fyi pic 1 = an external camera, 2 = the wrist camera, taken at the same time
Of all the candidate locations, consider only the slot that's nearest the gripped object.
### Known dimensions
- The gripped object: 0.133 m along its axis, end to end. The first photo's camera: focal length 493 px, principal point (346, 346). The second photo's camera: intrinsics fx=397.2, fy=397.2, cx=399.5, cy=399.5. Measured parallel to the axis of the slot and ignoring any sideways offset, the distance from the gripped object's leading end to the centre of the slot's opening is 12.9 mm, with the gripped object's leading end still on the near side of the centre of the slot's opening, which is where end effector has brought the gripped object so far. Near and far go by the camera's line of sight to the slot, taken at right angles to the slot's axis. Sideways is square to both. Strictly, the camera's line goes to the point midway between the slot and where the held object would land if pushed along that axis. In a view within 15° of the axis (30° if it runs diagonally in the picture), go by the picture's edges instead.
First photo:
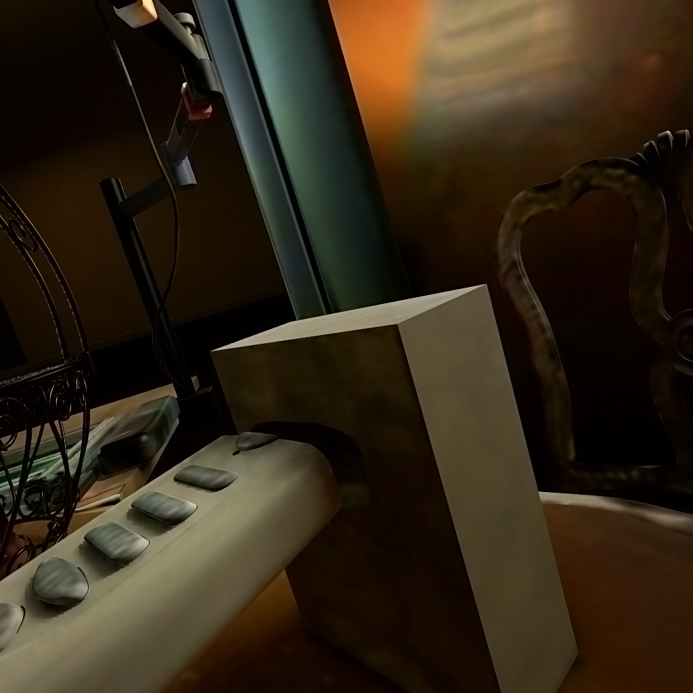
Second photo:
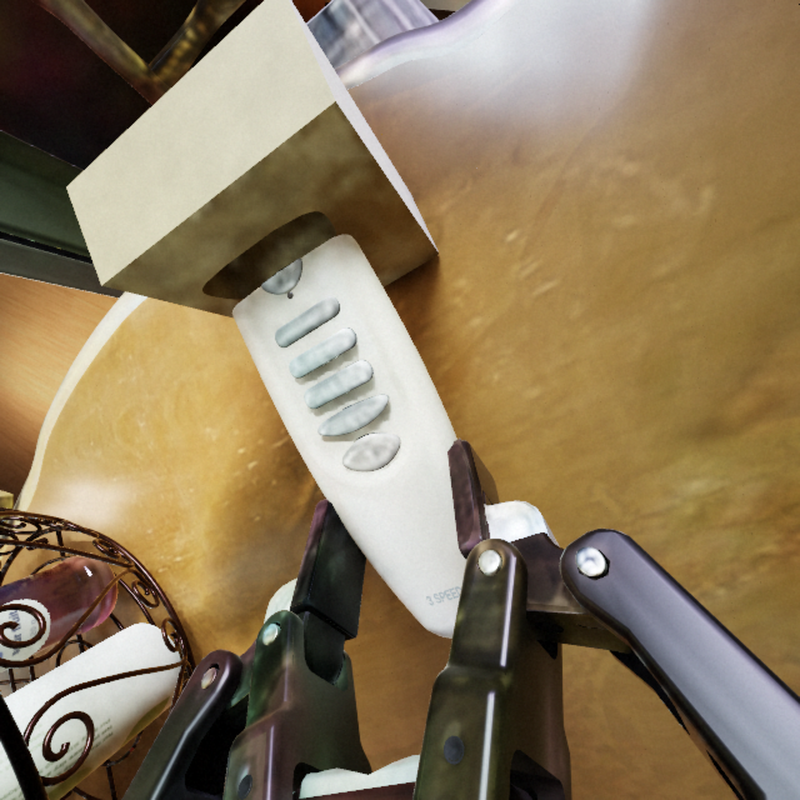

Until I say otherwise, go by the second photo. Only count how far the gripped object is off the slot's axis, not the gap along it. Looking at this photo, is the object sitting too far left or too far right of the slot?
It's sitting too far right.

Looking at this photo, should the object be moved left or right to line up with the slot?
It should be moved left.

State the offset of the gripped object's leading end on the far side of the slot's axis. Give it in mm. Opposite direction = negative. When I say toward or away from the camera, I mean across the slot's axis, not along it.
-10

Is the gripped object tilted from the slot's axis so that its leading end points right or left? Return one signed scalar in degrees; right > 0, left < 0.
-5

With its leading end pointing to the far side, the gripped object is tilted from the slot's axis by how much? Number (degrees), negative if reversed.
-7

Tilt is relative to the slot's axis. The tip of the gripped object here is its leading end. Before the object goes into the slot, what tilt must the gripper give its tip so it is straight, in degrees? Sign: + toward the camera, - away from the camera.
-7°
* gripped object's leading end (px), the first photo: (279, 466)
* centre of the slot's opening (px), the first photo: (305, 462)
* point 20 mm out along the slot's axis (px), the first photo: (247, 498)
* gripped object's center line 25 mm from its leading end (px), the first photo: (198, 533)
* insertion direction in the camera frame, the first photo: [0.70, -0.32, 0.64]
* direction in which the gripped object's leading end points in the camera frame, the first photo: [0.64, -0.45, 0.63]
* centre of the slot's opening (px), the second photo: (272, 261)
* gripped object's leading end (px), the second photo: (294, 275)
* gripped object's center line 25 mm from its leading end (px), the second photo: (329, 342)
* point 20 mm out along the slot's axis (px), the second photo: (292, 311)
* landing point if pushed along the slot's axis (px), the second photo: (280, 241)
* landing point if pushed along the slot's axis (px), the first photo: (317, 444)
